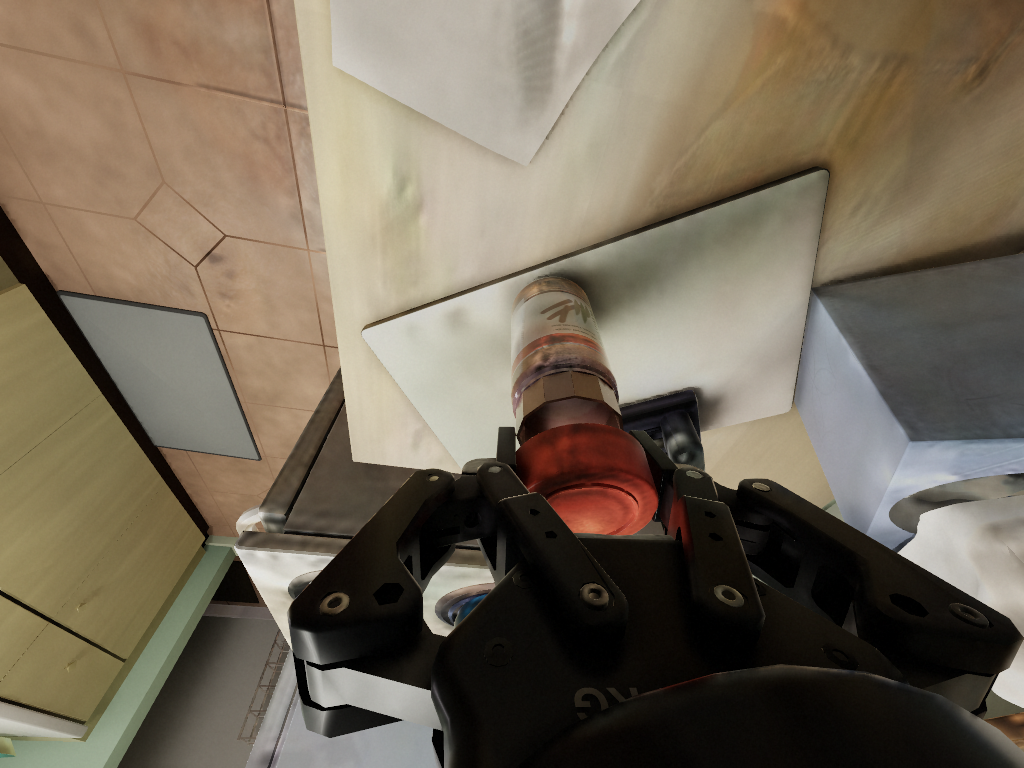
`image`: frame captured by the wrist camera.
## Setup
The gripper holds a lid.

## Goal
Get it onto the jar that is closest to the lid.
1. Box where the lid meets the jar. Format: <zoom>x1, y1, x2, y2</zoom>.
<zoom>460, 330, 690, 560</zoom>
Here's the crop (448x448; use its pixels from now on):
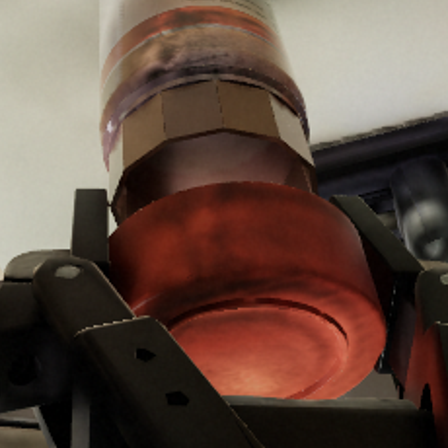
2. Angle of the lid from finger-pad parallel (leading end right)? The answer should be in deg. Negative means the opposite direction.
-1
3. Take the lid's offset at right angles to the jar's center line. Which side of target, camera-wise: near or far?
Near.
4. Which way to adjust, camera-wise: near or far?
Far.
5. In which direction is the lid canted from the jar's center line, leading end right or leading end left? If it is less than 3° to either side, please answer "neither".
neither
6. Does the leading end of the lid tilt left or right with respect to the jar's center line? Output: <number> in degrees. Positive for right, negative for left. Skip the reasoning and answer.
-1
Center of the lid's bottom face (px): (226,272)
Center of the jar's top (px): (214,205)
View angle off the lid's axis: 54°
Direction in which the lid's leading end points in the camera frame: [-0.01, -0.64, 0.77]
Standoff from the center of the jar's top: 20.8 mm
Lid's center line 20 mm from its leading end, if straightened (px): (241,360)
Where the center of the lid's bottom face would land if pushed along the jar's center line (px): (214,198)
